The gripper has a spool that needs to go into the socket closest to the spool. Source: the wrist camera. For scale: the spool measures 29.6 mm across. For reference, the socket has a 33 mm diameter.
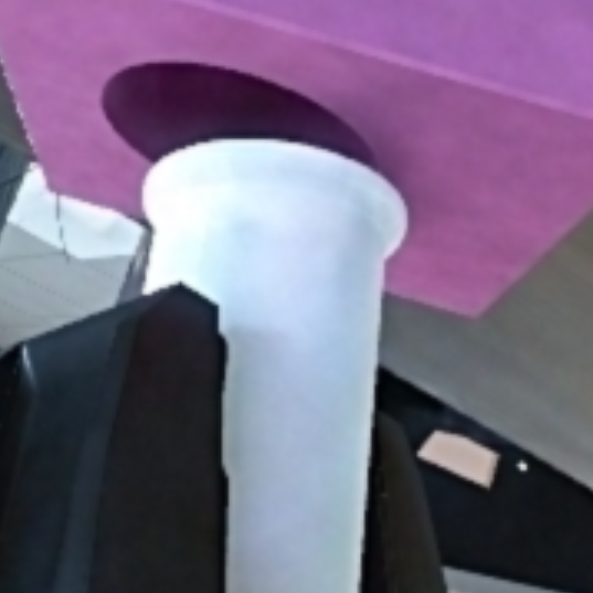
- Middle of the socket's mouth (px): [238, 145]
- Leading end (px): [274, 206]
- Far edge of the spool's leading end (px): [257, 256]
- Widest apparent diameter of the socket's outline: 291 px
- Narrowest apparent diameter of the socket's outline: 123 px
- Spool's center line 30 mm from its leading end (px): [239, 471]
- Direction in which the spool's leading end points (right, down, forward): [0.12, -0.90, 0.41]
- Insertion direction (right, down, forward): [0.28, -0.90, 0.33]
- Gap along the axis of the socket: 5.9 mm
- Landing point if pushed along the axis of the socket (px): [288, 161]
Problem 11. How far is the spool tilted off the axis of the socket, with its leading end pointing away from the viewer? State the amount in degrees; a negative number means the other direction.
+5
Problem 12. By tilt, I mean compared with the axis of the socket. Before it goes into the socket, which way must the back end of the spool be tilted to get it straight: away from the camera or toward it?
The back end must be tilted 5° away from the camera.
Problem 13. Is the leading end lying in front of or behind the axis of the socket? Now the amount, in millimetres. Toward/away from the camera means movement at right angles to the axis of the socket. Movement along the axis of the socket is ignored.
0.0 mm
